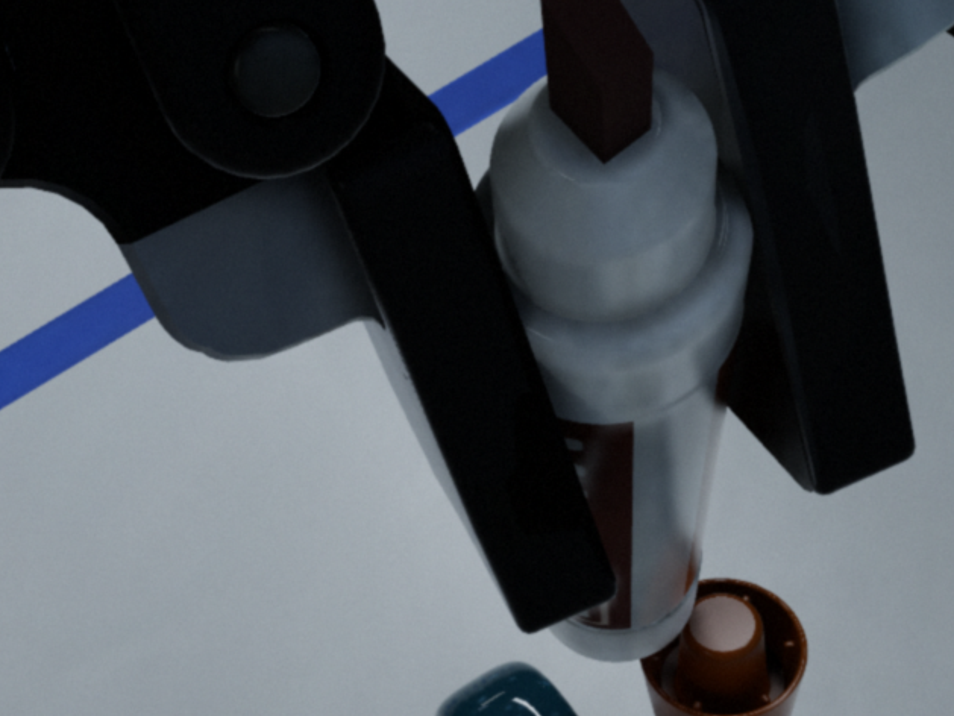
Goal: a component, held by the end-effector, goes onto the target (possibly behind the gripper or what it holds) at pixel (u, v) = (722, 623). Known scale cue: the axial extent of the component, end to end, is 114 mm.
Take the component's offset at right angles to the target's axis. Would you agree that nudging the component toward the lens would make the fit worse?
No
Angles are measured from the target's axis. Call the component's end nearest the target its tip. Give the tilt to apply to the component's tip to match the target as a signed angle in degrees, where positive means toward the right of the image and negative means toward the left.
+2°
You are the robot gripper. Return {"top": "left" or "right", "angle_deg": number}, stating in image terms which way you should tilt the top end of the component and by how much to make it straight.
{"top": "left", "angle_deg": 2}
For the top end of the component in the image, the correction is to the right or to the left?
left
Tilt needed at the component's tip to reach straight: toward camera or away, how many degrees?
Toward, 17°
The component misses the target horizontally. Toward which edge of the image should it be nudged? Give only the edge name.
right
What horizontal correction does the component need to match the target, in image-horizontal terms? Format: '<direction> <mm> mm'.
right 11.6 mm
